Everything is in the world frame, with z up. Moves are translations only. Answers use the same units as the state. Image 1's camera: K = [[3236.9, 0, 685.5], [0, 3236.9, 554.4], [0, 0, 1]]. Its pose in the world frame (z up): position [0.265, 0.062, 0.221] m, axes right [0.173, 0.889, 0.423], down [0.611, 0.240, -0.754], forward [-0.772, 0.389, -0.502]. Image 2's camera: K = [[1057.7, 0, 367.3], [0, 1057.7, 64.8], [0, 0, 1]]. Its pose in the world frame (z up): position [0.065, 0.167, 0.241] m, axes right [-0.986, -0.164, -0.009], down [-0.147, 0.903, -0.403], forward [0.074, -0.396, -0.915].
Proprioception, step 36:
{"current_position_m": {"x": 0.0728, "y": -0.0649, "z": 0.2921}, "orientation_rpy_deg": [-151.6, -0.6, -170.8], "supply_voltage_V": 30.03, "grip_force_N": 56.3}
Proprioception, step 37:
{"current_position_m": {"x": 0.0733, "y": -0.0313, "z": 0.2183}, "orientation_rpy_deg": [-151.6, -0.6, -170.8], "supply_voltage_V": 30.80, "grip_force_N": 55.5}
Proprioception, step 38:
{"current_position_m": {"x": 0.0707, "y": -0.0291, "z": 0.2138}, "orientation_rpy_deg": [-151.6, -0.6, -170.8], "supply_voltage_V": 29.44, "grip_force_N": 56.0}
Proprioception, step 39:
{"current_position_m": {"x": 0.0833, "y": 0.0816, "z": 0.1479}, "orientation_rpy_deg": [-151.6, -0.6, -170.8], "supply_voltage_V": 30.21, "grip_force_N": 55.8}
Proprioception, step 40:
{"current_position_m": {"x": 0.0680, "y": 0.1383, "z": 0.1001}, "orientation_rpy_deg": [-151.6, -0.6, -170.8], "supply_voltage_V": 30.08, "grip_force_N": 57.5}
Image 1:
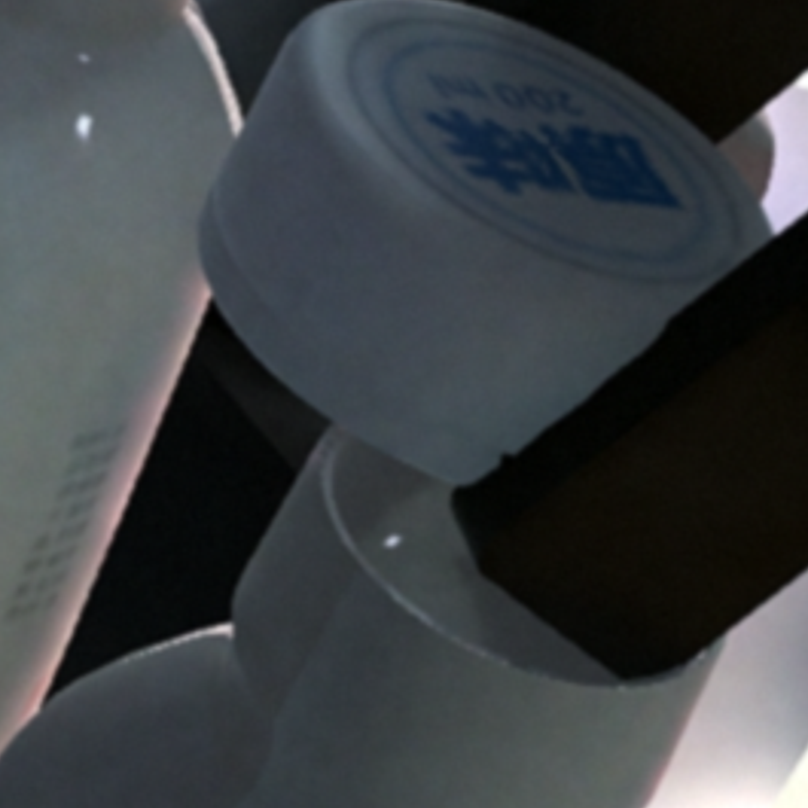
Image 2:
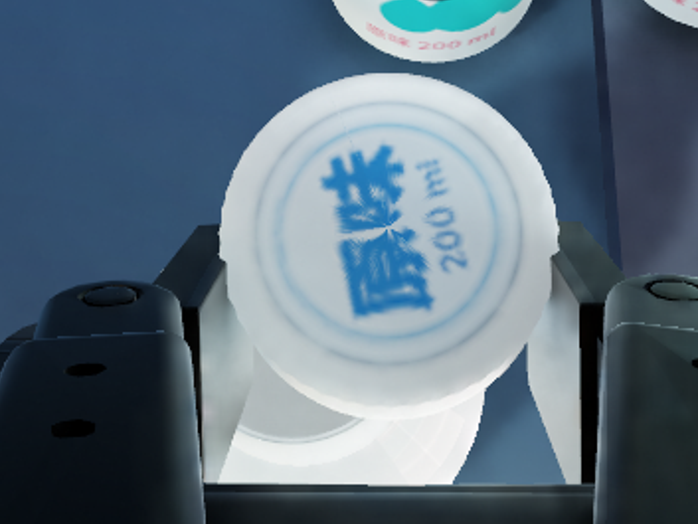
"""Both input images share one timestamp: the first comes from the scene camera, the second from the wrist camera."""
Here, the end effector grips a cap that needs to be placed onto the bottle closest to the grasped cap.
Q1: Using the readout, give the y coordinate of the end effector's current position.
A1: 0.1383
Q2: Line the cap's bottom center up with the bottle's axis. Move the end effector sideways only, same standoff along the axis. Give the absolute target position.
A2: {"x": 0.0792, "y": 0.1466, "z": 0.1001}
